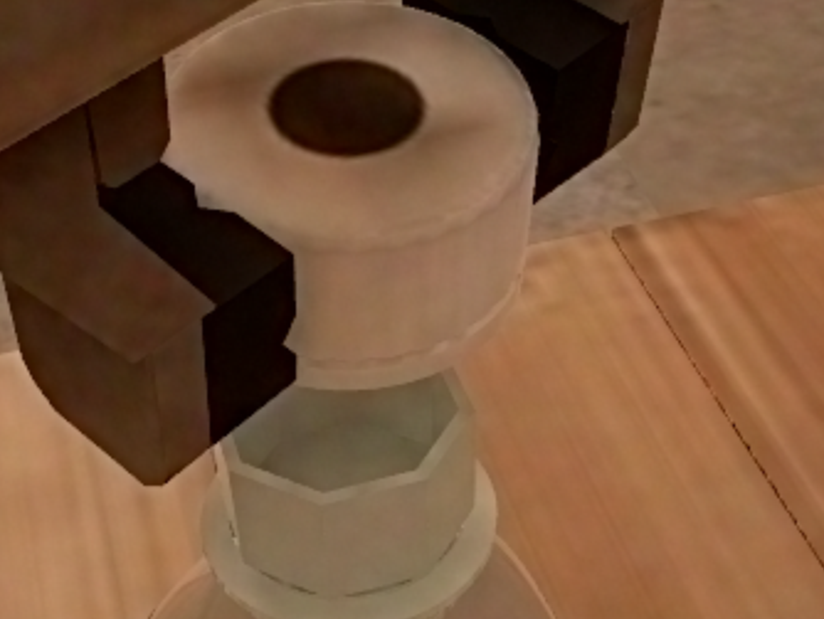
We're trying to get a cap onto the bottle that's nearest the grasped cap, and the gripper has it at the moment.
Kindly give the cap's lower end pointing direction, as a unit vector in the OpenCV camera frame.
[0.01, 0.64, 0.77]
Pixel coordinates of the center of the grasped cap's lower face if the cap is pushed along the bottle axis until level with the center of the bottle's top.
[356, 394]
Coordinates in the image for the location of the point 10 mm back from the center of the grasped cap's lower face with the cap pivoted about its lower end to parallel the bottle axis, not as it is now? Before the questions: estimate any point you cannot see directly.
[339, 171]
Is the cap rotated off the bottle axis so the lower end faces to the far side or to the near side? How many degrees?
far side, 5 degrees
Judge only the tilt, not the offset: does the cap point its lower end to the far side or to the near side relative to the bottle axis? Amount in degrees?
far side, 5 degrees
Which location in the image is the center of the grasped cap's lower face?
[346, 263]
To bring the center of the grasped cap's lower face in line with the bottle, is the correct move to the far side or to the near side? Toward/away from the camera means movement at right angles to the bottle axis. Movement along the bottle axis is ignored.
near side
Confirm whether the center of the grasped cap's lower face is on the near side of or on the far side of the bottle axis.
far side
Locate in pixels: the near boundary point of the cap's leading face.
[356, 394]
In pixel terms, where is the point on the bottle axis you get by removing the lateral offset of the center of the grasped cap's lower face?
[326, 272]
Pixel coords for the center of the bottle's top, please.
[337, 404]
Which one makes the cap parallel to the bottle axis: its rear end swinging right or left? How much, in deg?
left, 3 degrees
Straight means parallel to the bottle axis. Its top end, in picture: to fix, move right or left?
left
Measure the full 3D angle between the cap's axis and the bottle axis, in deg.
6 degrees
